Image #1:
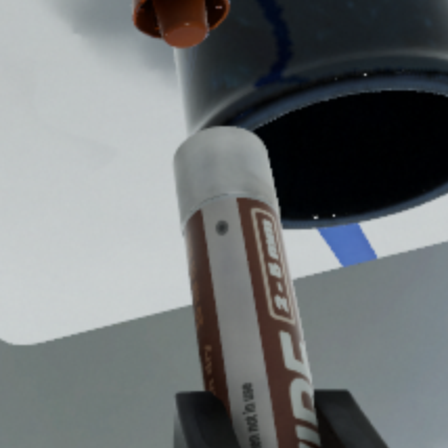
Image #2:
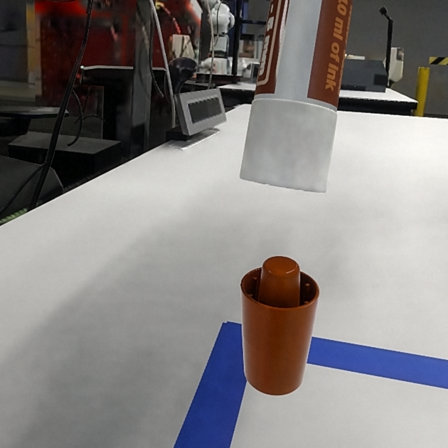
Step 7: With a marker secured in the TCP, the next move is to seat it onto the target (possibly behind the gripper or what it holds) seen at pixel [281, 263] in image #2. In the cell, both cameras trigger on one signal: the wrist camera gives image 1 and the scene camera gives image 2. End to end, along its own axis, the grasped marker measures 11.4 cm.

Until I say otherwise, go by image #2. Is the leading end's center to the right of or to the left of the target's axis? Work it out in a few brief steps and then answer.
Leading end at (282, 185), target at (281, 263)
Gap along the axis ≈ 21.9 mm
Pushed straight on, it lands at (275, 285)
Its miss has a component of 4.3 px to the left
Scale that way ≈ 4.49 px/mm
Offset = 4.3 / 4.49 = 1.0 mm
So: Left
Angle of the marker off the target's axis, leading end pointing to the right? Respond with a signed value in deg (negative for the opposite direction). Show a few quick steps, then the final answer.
Leading end at (282, 185)
30 mm back along its center line: (304, 44)
If it were straight, that would be at (292, 35)
The difference has a component of 13.0 px to the right
At about 4.97 px/mm, that's 13.0 / 4.97 = 2.6 mm
Its rear end leans asin(2.6 / 30) = 5° that way, so its leading end points to the left
So: -5
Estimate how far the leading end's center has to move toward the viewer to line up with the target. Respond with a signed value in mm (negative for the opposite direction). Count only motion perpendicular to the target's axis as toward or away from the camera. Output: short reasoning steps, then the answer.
Image #2: leading end at (282, 185), target at (281, 263)
Image #1: leading end at (219, 159), target at (185, 37)
Let g be the gap along the axis, d the offset away from image #2's camera, and s the offset to the right in image #2
s ≈ -1.0 mm
In image #2 it looks 14.9 mm out along the axis: 0.88 g + 0.47 d = 14.9
In image #1 it looks 23.4 mm out along the axis: 0.84 g - 0.51 d - 0.18 s = 23.4
Solving: g = 21.9 mm, d = -9.4 mm
So: -9.4
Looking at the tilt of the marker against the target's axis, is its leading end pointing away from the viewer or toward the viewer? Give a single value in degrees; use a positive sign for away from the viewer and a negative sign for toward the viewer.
-16
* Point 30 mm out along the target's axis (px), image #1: (211, 179)
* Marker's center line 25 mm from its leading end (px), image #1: (238, 265)
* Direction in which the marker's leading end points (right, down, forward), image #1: [-0.05, -0.85, 0.53]
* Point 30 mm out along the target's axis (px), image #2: (290, 138)
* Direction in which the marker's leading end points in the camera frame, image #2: [-0.16, 0.98, -0.11]
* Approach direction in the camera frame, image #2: [-0.06, 0.99, 0.15]
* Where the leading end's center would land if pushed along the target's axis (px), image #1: (201, 60)
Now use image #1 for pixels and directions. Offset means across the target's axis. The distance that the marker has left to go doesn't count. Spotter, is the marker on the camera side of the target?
No
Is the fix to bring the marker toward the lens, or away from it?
Toward the lens, 9.3 mm.
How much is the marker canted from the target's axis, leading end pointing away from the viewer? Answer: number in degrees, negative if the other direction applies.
16
